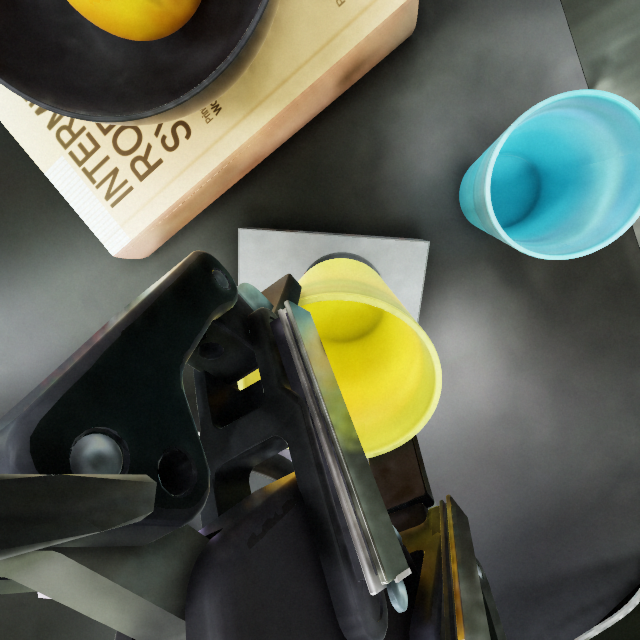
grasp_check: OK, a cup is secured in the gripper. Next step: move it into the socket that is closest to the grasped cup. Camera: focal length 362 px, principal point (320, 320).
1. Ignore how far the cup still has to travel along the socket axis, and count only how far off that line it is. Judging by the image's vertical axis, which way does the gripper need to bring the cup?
Down
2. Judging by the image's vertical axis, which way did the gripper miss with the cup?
Up
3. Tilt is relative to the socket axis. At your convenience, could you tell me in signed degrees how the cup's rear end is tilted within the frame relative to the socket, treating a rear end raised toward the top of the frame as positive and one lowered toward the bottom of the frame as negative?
-10°
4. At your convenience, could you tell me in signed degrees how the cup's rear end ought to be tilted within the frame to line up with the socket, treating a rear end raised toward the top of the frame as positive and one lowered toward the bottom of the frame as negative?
+10°
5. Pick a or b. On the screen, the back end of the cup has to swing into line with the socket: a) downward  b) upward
b
